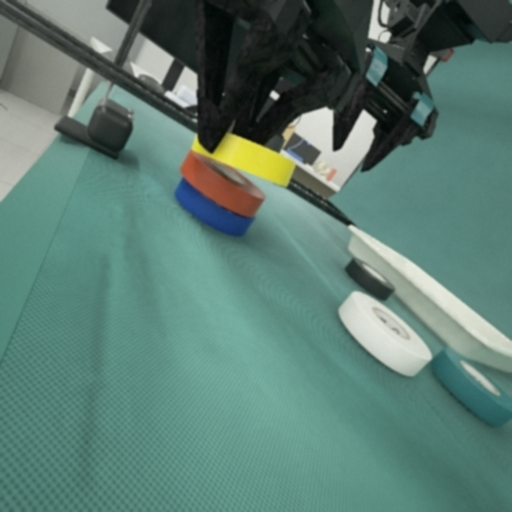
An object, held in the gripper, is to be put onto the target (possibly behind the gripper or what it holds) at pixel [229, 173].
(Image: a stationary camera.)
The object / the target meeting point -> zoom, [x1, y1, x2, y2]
[120, 90, 290, 260]
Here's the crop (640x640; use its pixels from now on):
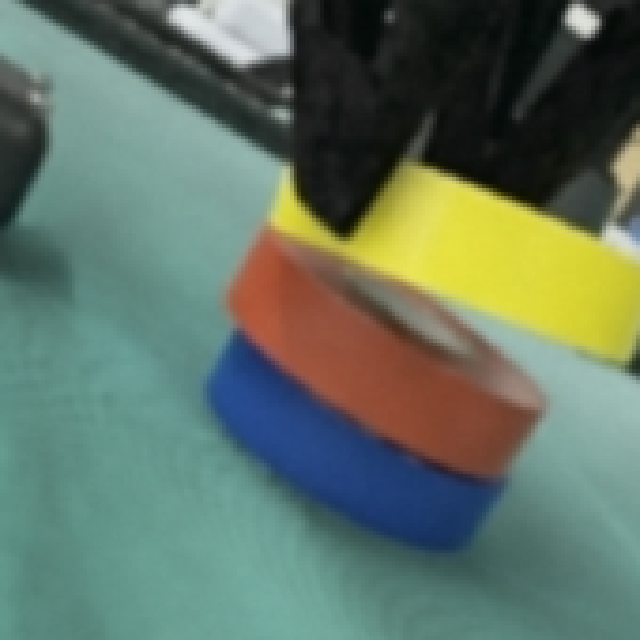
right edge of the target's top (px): (552, 405)
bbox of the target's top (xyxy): [264, 216, 549, 409]
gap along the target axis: 11.4 mm
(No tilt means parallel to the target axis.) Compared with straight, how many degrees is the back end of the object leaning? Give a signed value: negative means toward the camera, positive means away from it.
+7°
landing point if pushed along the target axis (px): (422, 345)
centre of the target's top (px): (413, 313)
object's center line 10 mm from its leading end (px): (468, 249)
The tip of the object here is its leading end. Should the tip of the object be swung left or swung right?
It should be swung left.
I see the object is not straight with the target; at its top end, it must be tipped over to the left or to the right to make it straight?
It must be tipped to the right.
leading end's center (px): (451, 297)
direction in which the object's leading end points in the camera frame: [-0.36, 0.91, 0.23]
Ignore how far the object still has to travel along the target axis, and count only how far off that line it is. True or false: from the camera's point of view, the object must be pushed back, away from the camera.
True
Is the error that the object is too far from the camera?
No
